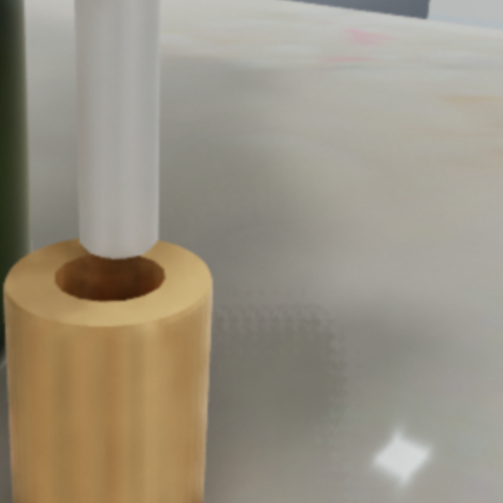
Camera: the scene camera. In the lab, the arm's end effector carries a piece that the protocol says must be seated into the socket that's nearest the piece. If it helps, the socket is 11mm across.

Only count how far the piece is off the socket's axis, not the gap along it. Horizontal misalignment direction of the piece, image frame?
right
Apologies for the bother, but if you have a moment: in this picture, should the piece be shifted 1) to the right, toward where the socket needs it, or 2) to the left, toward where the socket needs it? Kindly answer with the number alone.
2
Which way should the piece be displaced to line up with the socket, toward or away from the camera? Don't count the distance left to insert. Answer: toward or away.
toward
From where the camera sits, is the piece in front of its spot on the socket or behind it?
behind
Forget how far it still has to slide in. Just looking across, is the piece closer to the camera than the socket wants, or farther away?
farther away
